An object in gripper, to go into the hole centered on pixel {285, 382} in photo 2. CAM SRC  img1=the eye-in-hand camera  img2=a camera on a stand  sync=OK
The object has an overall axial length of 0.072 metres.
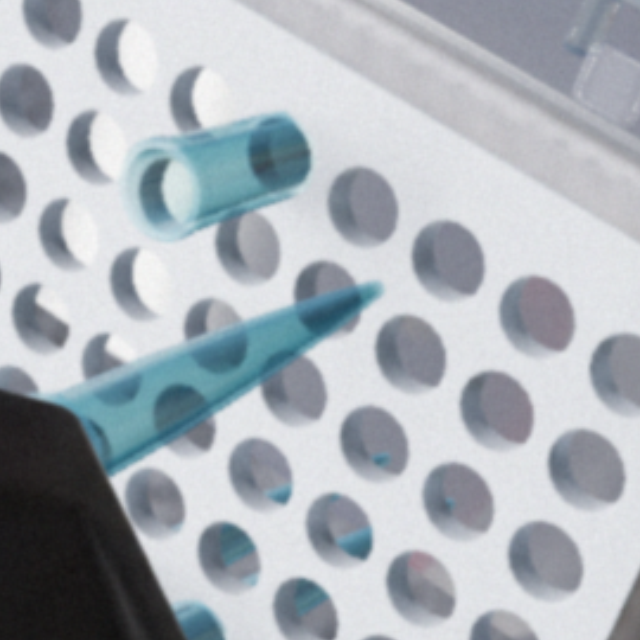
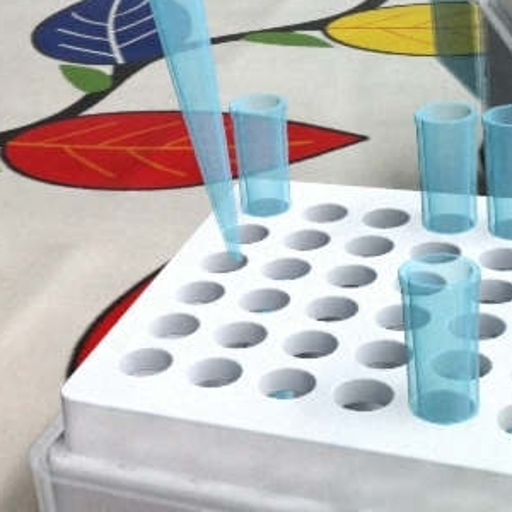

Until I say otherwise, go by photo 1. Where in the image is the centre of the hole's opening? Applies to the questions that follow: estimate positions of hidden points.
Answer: (447, 262)

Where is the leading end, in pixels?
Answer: (377, 288)

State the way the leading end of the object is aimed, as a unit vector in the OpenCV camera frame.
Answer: [0.48, -0.21, 0.85]

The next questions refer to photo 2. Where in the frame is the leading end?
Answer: (236, 258)

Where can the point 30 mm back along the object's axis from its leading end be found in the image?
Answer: (185, 41)

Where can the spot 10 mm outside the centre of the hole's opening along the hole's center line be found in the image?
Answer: (281, 317)

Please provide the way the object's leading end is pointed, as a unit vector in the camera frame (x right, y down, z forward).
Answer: [0.25, 0.91, 0.34]

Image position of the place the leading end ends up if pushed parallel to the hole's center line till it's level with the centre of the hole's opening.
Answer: (247, 394)

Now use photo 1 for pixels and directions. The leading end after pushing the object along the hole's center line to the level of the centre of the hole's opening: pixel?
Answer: (496, 245)

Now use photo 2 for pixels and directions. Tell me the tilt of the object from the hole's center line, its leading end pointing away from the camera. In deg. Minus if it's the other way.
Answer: 0

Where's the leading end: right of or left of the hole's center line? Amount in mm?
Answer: left, 5.2 mm

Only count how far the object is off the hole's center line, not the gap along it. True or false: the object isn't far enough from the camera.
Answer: True
